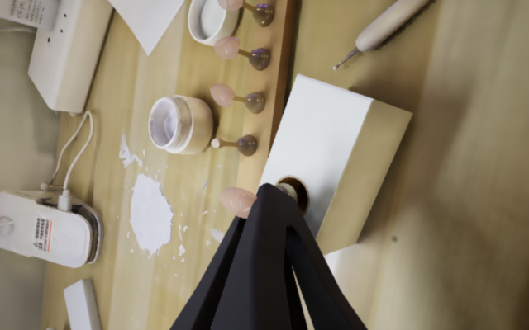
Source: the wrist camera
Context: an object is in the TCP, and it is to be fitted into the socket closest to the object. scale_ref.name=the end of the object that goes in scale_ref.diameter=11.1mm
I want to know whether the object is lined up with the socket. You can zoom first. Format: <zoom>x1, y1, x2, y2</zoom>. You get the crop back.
<zoom>210, 140, 340, 270</zoom>
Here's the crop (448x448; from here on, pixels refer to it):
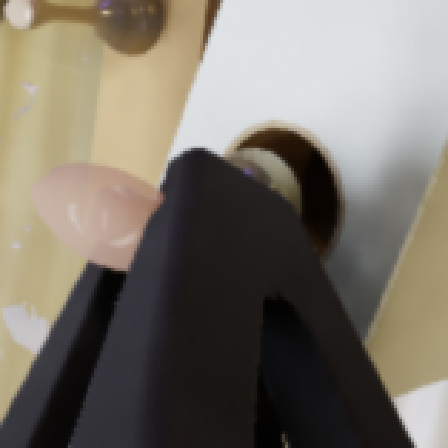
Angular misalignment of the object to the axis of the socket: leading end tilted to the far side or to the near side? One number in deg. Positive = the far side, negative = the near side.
4
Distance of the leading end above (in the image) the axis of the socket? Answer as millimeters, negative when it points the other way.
0.0
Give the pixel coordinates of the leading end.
x=257, y=203
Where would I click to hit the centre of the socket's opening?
x=276, y=201
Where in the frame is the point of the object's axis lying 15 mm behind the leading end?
x=169, y=211
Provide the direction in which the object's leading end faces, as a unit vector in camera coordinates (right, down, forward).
[0.60, 0.02, 0.80]
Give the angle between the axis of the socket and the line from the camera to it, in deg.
36
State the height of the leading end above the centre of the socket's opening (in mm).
3.9
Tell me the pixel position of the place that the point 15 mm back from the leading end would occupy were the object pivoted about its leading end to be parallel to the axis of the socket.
x=161, y=213
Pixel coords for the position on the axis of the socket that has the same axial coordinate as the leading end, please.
x=254, y=203
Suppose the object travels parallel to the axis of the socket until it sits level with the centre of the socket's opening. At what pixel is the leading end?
x=279, y=200
